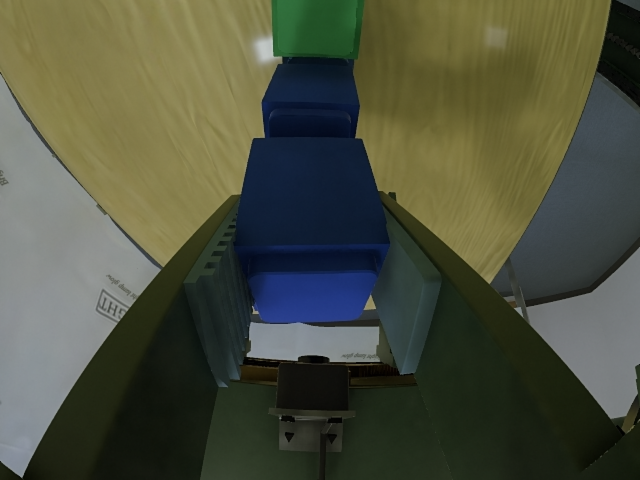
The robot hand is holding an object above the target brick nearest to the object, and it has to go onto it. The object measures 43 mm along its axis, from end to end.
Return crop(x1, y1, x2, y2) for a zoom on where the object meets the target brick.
crop(170, 60, 430, 320)
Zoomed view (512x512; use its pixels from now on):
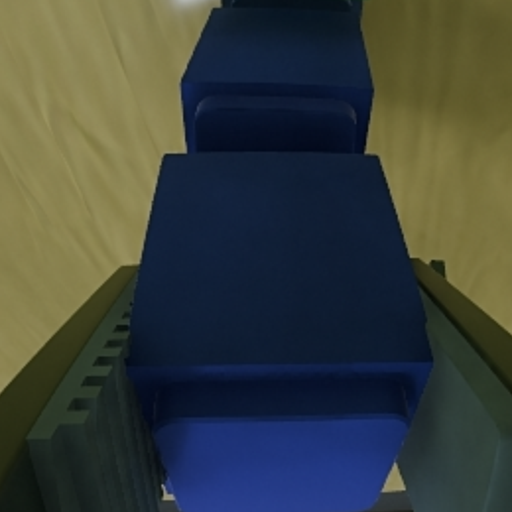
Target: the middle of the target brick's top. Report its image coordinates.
[273, 176]
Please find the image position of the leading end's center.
[269, 233]
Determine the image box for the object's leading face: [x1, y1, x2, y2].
[162, 152, 379, 300]
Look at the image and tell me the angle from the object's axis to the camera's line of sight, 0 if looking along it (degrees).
40
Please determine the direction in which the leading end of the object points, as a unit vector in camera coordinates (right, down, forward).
[-0.06, -0.79, 0.60]
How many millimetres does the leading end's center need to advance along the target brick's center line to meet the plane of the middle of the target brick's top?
10.6 mm
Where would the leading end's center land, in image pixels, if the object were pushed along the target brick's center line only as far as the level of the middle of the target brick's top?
[272, 193]
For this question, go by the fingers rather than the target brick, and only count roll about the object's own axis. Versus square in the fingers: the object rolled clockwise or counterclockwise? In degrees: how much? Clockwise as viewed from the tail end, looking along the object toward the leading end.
1 deg clockwise
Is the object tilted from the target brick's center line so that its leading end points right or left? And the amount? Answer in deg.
4 deg left
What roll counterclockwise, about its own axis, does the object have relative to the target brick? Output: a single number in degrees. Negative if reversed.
-1
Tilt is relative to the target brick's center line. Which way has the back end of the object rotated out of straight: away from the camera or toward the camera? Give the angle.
Toward the camera, 2°
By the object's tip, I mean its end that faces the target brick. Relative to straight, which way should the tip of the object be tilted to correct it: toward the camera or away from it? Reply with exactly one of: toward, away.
toward
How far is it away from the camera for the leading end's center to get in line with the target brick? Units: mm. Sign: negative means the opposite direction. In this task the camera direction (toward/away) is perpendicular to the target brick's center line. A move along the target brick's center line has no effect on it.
-4.0
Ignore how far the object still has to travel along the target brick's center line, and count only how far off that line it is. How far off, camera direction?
4.0 mm too far from the camera.
